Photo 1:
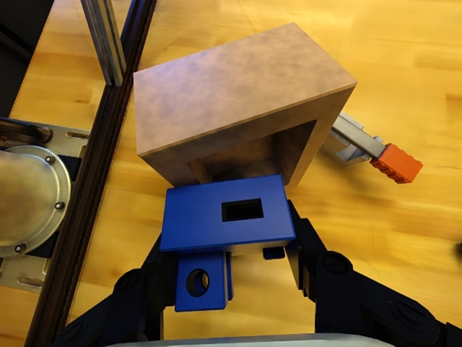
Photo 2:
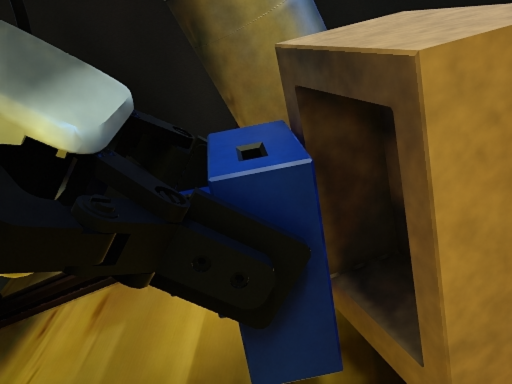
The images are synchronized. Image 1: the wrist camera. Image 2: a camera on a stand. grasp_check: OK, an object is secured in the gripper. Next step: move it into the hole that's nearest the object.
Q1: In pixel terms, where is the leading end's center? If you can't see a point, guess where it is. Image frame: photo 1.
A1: (231, 203)

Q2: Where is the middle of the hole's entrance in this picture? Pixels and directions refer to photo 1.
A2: (253, 177)

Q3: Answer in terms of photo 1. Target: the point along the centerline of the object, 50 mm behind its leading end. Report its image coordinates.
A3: (238, 285)

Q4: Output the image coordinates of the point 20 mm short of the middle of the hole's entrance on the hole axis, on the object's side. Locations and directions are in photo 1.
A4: (264, 203)

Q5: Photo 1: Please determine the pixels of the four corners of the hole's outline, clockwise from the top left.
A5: (185, 162), (317, 118), (288, 184), (218, 208)

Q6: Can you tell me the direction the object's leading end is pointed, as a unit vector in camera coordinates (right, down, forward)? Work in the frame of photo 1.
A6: [-0.07, -0.87, 0.49]

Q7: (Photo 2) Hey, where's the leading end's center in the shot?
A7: (311, 235)

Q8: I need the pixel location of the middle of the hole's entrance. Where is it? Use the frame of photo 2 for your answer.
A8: (353, 214)

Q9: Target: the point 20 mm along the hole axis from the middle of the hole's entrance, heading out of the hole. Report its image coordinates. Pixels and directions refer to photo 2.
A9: (299, 232)

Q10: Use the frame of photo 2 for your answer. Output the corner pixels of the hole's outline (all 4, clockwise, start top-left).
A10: (294, 84), (392, 107), (424, 369), (329, 277)

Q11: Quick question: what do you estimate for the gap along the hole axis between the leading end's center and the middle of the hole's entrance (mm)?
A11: 9.1 mm

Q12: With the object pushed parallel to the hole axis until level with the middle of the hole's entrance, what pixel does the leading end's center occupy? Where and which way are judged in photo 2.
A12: (333, 228)

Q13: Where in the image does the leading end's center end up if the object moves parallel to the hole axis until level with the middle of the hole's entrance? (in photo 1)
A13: (228, 192)

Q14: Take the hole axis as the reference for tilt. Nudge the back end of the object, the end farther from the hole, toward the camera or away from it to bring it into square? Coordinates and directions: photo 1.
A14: Away from it

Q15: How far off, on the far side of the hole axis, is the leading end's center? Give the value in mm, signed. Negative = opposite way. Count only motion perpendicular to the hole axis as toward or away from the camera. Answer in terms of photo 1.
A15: 11.7

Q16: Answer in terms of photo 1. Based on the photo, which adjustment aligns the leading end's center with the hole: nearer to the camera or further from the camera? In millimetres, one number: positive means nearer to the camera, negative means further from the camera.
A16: 11.7

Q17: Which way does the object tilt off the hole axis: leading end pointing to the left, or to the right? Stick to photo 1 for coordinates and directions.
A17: right

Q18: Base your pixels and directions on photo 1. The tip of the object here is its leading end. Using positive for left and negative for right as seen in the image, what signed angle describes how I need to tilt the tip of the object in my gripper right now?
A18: 12.6°

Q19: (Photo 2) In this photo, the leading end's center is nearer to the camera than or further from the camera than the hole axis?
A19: further
